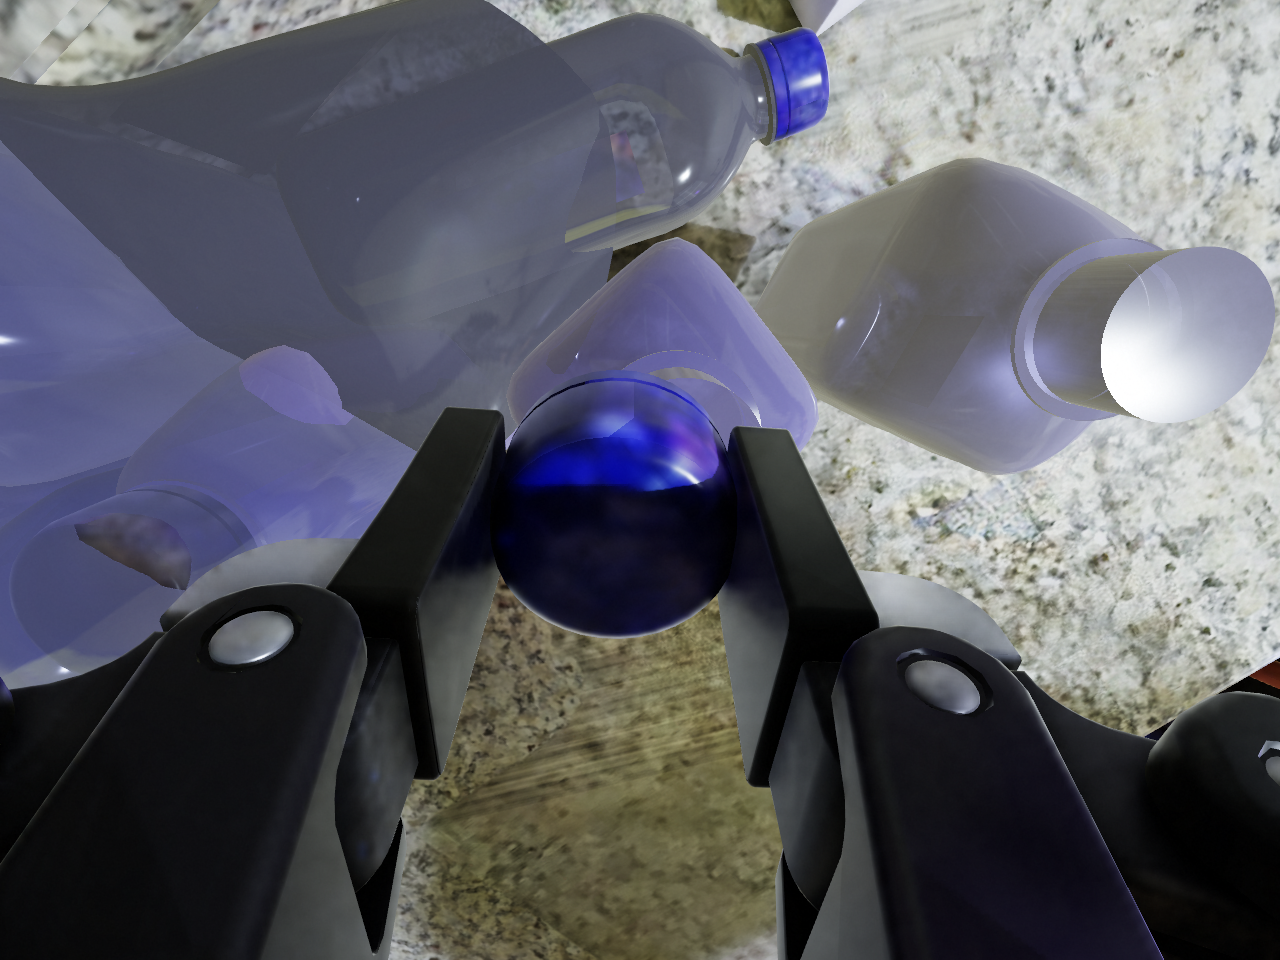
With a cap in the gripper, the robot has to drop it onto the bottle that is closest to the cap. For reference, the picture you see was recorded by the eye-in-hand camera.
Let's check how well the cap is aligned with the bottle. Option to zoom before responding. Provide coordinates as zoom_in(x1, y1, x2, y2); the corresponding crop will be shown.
zoom_in(350, 270, 830, 750)
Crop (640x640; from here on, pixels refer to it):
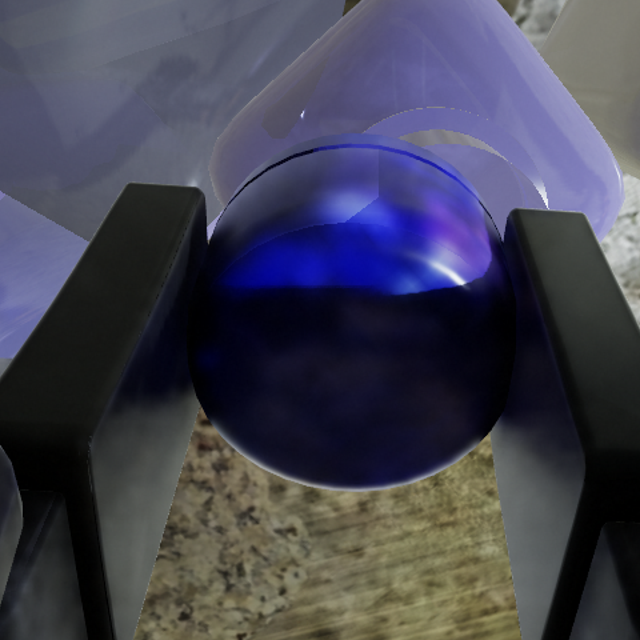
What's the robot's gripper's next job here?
Tilt the cap's rear end 14° toward the top of the picture, pivoting on its leading end. Shift the cap 10.1 mm right and 0.5 mm toward the bottom of the picture. Then slide it straight on.
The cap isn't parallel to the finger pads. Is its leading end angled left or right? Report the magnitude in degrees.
0°
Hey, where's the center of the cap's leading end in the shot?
(357, 271)
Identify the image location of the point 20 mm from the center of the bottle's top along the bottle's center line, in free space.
(463, 307)
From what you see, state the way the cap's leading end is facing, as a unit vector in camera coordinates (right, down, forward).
[-0.01, -0.49, 0.87]
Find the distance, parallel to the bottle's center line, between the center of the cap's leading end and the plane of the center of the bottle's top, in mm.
Hard to tell when looking along the axis: probably 3 to 14 mm. A side view would help.
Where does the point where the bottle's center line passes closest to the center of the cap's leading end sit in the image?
(452, 275)
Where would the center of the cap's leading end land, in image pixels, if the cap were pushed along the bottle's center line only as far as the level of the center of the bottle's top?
(359, 251)
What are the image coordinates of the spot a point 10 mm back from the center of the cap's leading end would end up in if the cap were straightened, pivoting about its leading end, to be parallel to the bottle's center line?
(355, 298)
